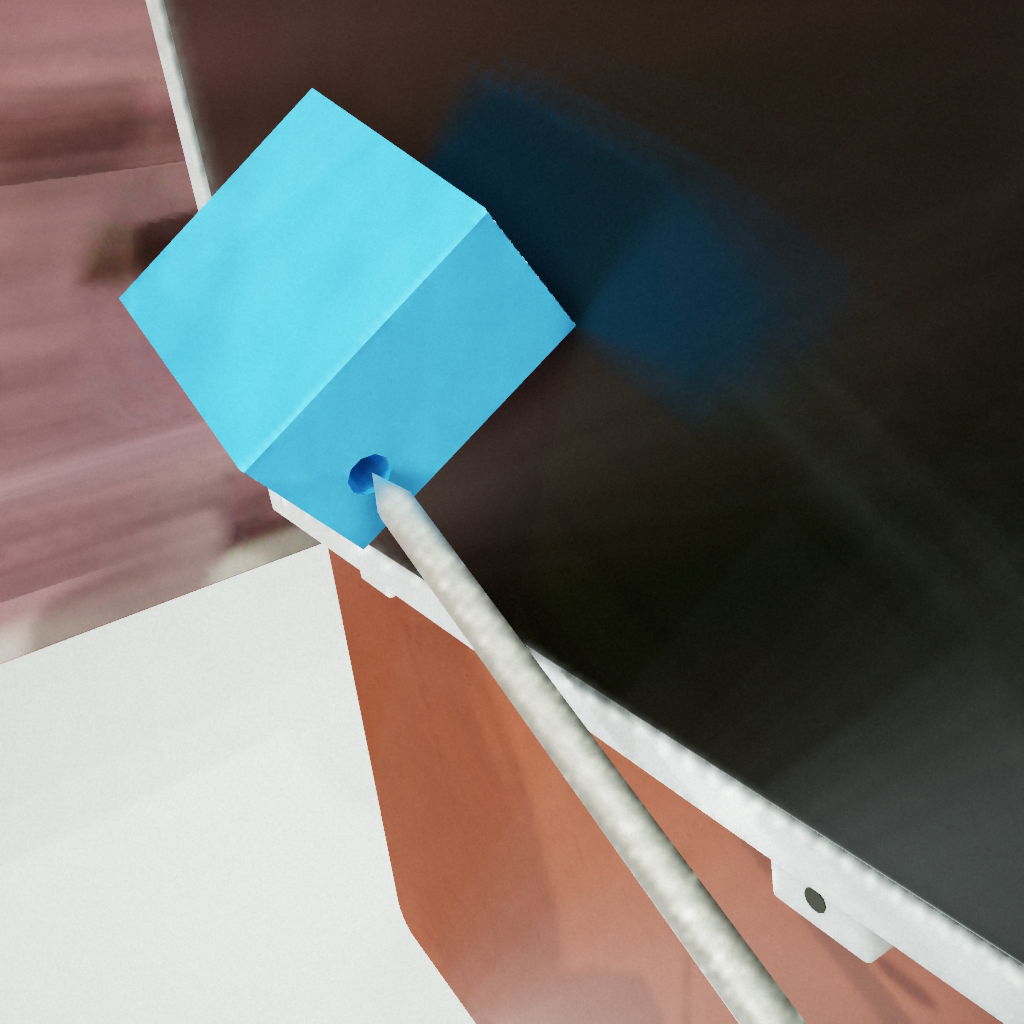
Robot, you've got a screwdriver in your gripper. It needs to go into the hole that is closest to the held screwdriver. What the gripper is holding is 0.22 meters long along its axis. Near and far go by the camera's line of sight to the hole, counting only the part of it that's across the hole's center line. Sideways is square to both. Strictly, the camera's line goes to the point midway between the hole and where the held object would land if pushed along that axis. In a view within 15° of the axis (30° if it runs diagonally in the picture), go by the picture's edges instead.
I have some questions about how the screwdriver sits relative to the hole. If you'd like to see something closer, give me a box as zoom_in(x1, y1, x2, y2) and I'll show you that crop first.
zoom_in(280, 420, 480, 620)
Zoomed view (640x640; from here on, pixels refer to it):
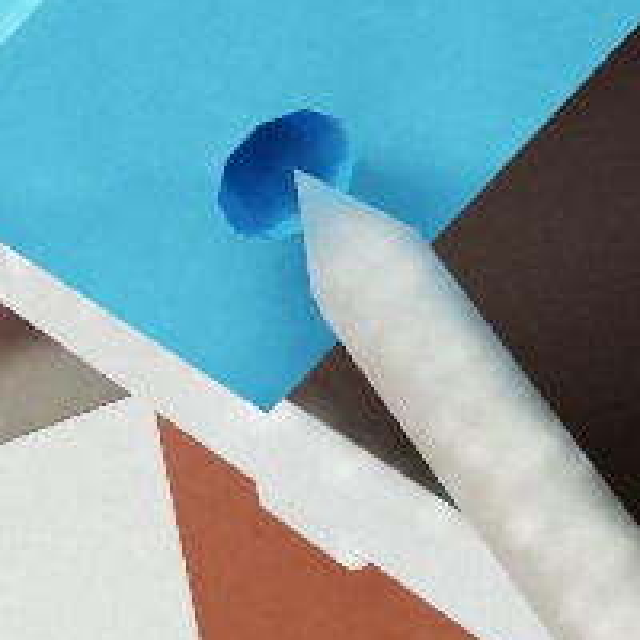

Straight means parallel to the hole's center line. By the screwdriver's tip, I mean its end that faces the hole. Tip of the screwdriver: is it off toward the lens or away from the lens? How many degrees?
Toward the lens, 9°

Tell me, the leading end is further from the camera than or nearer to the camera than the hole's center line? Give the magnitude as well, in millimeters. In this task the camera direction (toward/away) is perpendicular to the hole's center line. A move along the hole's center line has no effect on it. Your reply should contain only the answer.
0.2 mm nearer

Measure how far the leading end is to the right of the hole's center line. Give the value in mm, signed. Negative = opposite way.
0.4
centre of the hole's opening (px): (287, 175)
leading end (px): (293, 168)
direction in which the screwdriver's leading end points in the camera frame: [-0.54, -0.67, 0.50]
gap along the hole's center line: 0.0 mm
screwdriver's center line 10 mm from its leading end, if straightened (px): (419, 314)
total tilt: 10°
